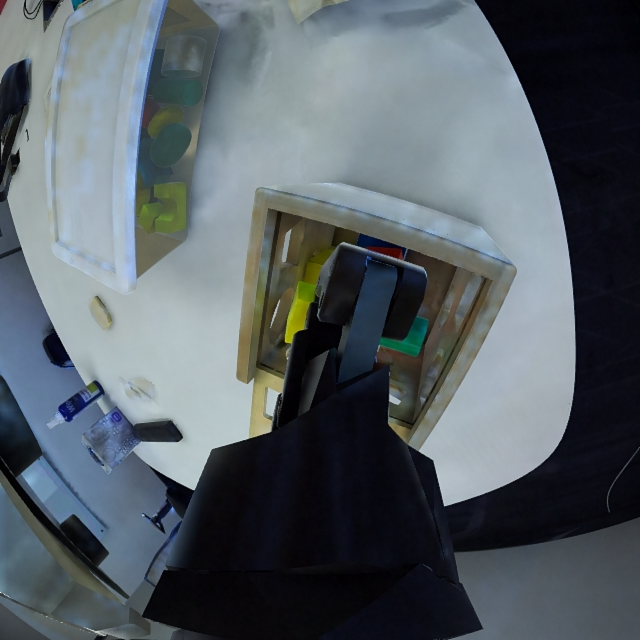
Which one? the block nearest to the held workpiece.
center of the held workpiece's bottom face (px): (314, 306)
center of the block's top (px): (320, 281)
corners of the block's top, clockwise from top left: (307, 260), (341, 271), (333, 303), (301, 292)
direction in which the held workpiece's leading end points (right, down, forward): [-0.04, -0.46, 0.89]
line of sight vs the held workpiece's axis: 24.8 degrees
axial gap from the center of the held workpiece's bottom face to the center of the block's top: 46.8 mm
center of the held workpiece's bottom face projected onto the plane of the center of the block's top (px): (336, 284)
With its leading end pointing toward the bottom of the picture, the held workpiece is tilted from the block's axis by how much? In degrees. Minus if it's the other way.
-1.2
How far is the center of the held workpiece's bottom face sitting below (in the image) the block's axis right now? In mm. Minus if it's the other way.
+0.5
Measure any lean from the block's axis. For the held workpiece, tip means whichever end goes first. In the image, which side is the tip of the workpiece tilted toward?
Left
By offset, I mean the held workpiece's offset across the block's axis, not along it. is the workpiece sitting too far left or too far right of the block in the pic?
too far right
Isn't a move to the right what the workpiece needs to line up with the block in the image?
No
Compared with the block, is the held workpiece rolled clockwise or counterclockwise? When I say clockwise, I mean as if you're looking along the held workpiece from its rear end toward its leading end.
clockwise
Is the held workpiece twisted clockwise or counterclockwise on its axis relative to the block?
clockwise
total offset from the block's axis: 13.4 mm
